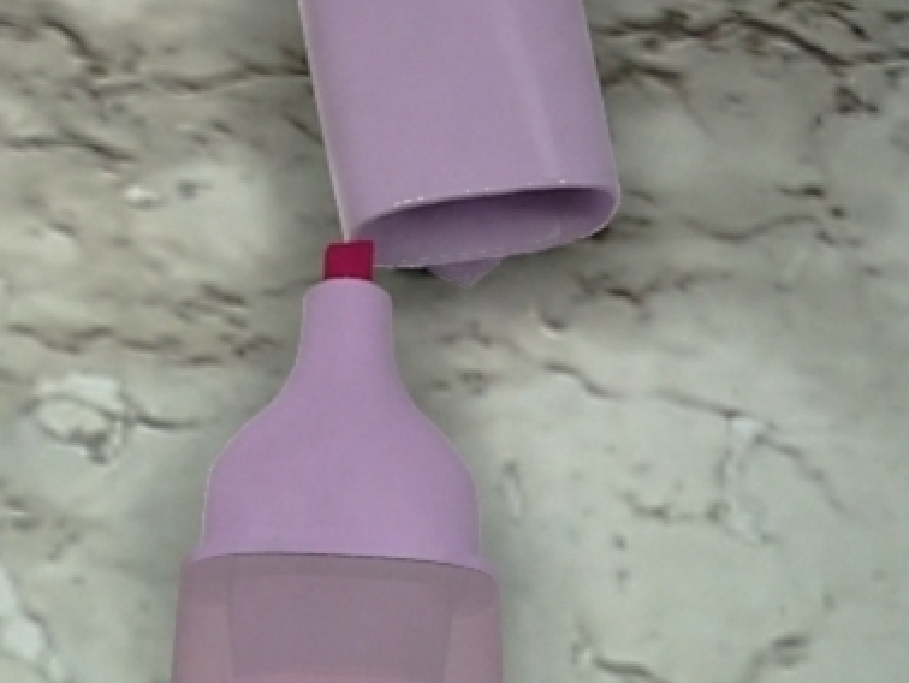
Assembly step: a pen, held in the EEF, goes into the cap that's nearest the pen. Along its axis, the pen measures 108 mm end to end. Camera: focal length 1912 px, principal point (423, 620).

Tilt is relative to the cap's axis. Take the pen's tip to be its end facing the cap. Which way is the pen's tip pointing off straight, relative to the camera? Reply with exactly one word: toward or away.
away
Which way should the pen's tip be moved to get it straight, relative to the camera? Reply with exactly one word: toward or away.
toward
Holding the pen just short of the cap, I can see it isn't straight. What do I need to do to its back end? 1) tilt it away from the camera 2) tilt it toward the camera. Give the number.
1
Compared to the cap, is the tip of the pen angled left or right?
Right.
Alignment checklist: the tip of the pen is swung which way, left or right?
right
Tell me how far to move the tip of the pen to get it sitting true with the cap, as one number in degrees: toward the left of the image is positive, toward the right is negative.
10.1°
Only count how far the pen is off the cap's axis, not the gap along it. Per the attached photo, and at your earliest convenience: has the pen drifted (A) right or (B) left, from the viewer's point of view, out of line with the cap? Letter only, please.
B
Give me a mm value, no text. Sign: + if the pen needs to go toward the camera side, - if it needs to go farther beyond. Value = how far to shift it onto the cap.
-4.5
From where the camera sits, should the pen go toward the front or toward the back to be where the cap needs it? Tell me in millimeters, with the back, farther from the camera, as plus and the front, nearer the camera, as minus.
+4.5 mm
